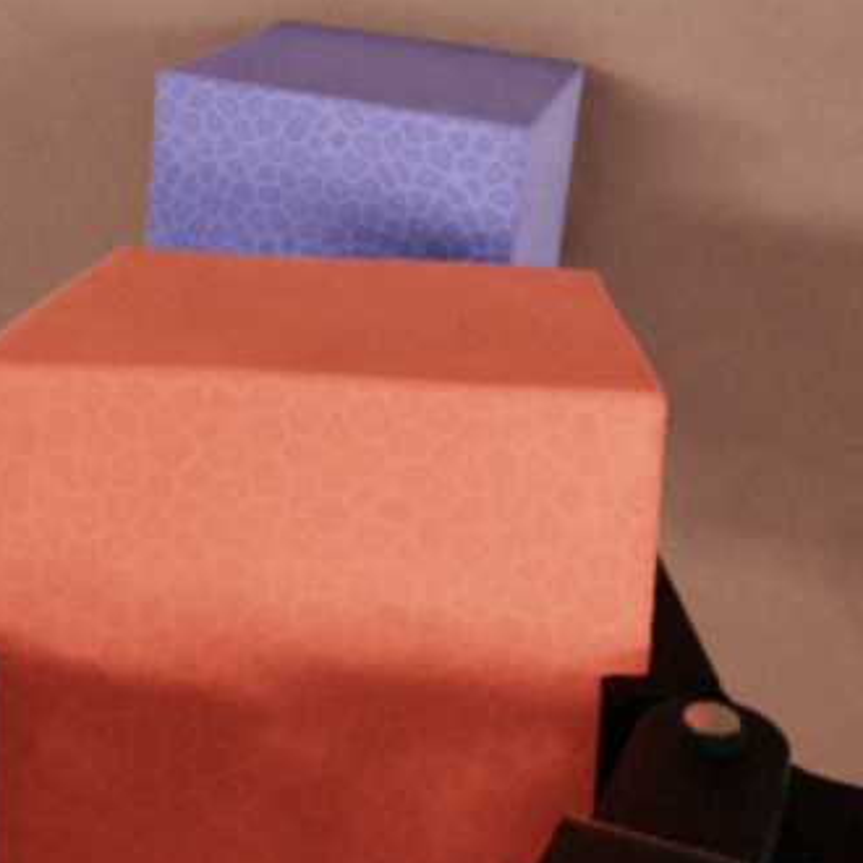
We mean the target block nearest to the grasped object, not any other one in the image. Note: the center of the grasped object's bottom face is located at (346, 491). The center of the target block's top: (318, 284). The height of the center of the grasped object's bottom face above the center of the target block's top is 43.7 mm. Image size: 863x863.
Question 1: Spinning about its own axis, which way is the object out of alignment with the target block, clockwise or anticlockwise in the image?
It's out anticlockwise.
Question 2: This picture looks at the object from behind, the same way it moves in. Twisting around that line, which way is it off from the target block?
Counterclockwise.
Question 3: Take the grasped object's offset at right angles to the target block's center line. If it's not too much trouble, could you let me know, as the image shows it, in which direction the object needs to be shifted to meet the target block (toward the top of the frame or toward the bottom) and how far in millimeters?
Toward the top of the frame, 13 mm
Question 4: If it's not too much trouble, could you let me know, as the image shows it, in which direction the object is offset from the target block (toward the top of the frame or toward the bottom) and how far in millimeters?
Toward the bottom of the frame, 13 mm
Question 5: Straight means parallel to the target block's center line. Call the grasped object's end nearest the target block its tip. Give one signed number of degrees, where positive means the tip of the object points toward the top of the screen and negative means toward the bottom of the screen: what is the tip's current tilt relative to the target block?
-7.2
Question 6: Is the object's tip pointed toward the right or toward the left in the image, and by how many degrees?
Toward the left, 12.1°
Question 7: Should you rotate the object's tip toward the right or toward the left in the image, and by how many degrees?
Toward the right, 12.1°
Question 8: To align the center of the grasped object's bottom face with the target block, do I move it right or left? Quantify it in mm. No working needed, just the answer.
Left, 17 mm
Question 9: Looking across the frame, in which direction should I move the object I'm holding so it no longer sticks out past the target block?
To the left.
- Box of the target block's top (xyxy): [128, 67, 530, 498]
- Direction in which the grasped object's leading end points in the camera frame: [0.01, -0.09, 1.00]
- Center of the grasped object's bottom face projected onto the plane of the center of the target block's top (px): (426, 368)
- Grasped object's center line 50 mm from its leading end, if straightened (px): (195, 722)
